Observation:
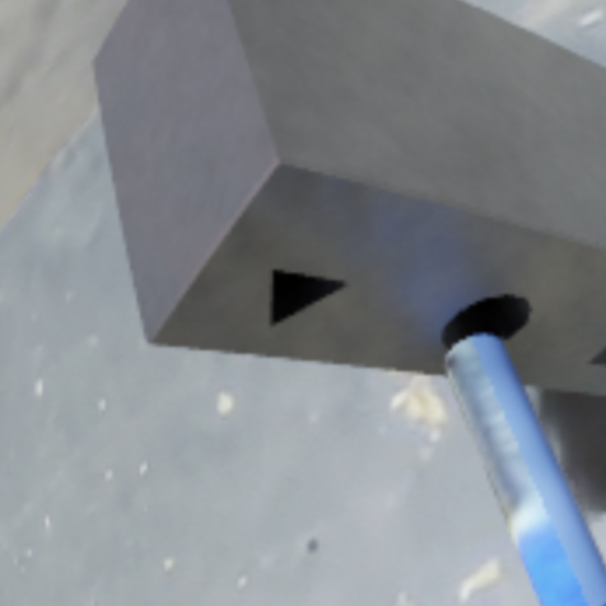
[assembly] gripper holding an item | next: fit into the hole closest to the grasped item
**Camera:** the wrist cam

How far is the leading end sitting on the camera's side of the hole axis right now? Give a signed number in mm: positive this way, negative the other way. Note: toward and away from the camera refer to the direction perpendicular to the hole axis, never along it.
-3.8

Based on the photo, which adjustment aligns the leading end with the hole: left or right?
Right

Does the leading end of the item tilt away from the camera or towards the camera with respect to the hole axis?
Away

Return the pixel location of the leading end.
(475, 358)

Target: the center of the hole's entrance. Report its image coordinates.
(486, 324)

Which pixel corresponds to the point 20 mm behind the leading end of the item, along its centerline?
(526, 476)

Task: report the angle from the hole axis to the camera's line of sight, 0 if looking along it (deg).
60

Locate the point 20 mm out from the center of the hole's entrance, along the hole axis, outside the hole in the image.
(545, 460)

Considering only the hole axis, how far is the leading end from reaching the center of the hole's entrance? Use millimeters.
1.7 mm

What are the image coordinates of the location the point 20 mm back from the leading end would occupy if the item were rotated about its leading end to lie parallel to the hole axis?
(532, 493)

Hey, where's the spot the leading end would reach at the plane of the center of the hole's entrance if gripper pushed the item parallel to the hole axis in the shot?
(470, 347)
